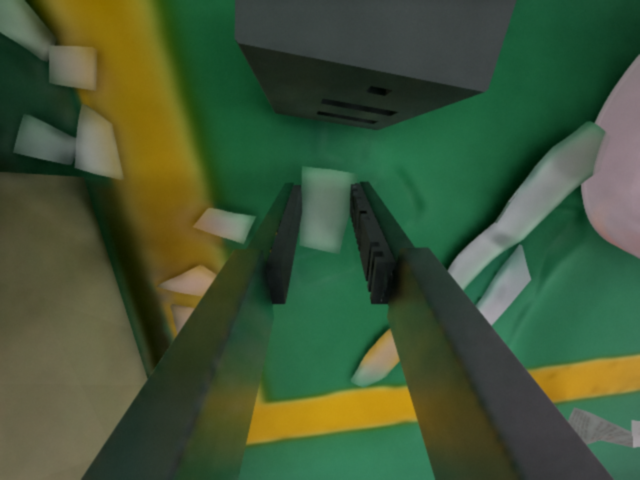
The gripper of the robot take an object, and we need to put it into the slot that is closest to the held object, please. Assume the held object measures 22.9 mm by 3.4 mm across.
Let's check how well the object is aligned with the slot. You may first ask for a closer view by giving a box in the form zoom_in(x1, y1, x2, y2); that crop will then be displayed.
zoom_in(220, 20, 490, 290)
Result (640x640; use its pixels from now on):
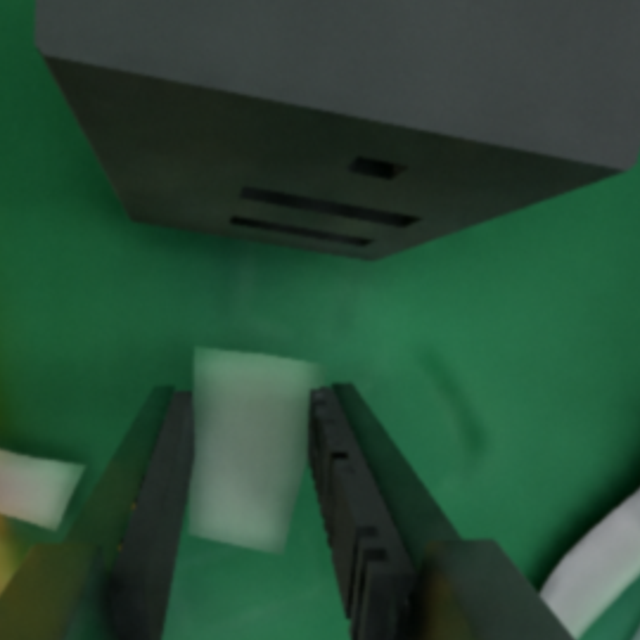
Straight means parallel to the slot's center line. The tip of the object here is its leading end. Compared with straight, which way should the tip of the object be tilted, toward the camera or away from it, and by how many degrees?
Toward the camera, 3.8°
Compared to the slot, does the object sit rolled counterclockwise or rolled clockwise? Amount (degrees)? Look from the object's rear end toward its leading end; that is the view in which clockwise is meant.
10.7° counterclockwise
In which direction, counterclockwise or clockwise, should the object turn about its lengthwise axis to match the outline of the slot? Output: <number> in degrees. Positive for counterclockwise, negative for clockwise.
-10.7
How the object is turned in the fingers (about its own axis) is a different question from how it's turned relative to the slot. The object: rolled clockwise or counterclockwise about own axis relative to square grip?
Counterclockwise
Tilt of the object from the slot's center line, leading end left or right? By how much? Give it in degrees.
0.0°
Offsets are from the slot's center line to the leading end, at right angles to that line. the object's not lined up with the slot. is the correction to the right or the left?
to the right
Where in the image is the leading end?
(261, 354)
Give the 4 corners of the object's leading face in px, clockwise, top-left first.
(194, 344), (328, 363), (327, 364), (197, 345)
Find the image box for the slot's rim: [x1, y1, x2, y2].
[239, 186, 419, 226]
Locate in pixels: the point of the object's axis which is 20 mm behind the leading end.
(244, 468)
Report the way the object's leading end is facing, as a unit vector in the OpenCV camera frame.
[0.14, -0.96, -0.25]
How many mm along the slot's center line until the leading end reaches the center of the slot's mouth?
23 mm
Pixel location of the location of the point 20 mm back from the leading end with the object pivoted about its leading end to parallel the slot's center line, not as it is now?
(245, 467)
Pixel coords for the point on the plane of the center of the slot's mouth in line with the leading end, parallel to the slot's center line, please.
(283, 201)
